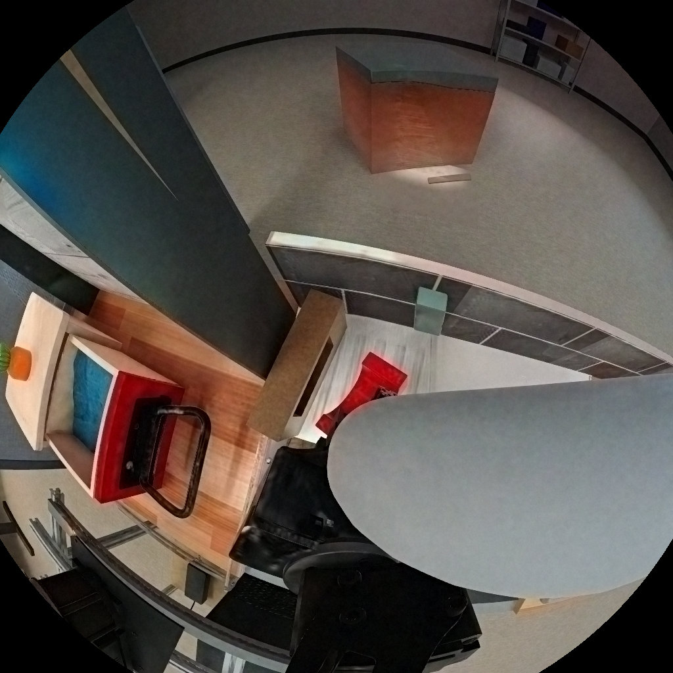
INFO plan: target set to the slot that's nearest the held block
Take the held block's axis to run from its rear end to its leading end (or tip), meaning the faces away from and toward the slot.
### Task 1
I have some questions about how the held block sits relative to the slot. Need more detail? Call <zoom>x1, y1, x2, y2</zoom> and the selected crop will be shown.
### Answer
<zoom>250, 280, 430, 460</zoom>
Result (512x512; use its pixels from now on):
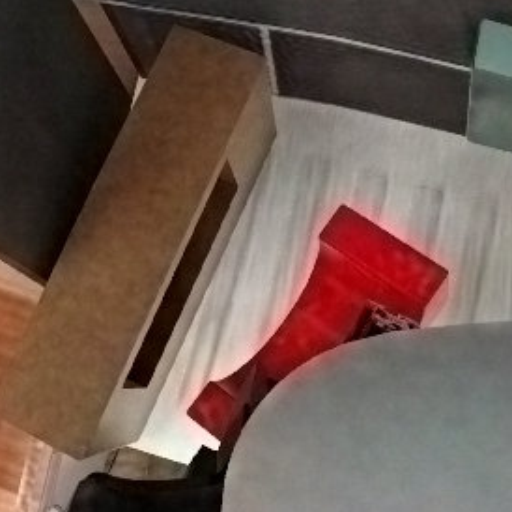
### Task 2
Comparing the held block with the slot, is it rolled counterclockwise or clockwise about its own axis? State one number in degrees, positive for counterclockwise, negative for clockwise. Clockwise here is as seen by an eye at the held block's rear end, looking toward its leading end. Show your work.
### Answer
Across its leading end, its midline runs from [201, 418] to [349, 220]
Matched to the slot, that would run from [202, 418] to [349, 219]
So it's rolled about 1° clockwise
Answer: -1
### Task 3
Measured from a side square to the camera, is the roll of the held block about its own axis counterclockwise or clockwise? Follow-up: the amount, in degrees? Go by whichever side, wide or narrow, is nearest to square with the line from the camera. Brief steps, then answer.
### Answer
Across its leading end, its midline runs from [201, 418] to [349, 220]
Square to the camera, that would run from [203, 418] to [348, 219]
So it's rolled about 2° clockwise
Answer: 2° clockwise
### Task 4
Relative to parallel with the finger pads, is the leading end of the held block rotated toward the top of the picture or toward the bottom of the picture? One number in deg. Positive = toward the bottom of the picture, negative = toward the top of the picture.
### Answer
-1
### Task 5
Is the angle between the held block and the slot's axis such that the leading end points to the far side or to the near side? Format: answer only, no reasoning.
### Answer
Far side
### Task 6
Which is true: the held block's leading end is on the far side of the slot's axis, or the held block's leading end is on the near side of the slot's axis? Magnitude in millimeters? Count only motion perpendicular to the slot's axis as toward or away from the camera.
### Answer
Unclear from this view: probably between 15.0 mm to the near side and 4.0 mm to the near side. I'd look again from closer, or from another side.
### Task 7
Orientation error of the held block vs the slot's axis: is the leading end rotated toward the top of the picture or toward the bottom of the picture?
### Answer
Up
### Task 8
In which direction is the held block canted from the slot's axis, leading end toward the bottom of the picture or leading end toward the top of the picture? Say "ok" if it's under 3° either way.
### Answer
Up
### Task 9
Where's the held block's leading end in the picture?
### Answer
[276, 319]
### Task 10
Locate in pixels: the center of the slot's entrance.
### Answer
[184, 280]
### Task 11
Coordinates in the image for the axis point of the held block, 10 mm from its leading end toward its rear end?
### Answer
[309, 342]
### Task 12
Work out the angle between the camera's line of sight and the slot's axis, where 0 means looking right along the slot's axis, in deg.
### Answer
78
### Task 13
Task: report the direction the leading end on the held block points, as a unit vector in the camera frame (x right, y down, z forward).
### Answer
[-0.76, -0.49, 0.42]
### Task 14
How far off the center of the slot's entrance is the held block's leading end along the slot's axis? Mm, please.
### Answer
26.3 mm
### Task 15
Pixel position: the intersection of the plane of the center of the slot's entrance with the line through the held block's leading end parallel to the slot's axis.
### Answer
[180, 277]
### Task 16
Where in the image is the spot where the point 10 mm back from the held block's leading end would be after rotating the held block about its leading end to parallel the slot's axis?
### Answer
[314, 335]
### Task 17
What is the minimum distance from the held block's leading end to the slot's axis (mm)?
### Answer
6.0
